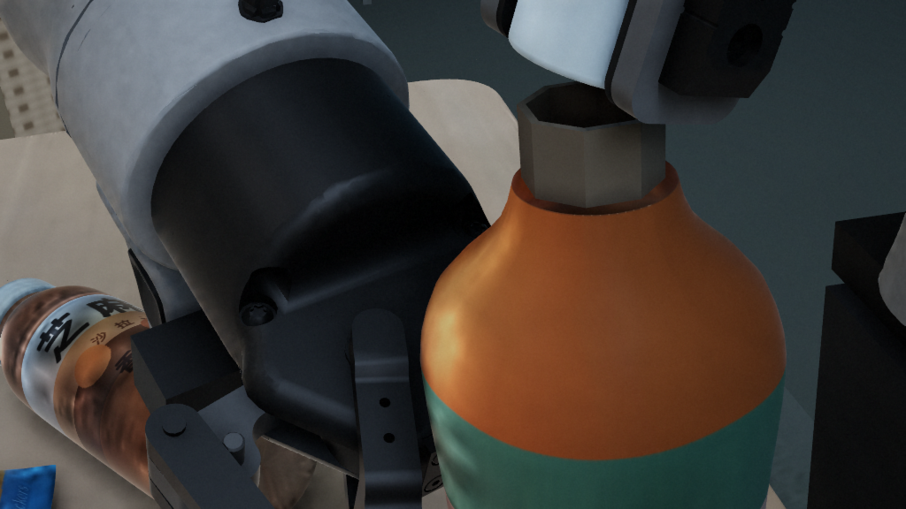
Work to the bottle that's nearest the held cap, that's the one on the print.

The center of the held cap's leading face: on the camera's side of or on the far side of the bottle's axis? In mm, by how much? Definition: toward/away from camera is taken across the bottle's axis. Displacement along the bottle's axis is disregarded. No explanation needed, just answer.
0.4 mm to the camera's side

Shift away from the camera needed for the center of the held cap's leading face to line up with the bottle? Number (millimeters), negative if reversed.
0.4

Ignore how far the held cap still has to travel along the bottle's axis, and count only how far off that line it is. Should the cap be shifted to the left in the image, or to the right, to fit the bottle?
It should be shifted to the left.

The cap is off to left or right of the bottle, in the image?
Right

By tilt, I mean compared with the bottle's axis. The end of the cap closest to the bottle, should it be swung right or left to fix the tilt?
It should be swung right.

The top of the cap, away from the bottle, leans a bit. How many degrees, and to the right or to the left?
18° to the right

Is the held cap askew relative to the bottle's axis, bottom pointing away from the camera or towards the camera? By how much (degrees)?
5° towards

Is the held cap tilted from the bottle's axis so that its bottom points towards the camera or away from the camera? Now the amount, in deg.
5° towards
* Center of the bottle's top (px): (590, 102)
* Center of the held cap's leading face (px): (594, 64)
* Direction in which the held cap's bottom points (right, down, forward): [-0.25, 0.88, 0.41]
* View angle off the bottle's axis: 69°
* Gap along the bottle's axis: 6.7 mm
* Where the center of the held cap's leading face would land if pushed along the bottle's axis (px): (595, 103)
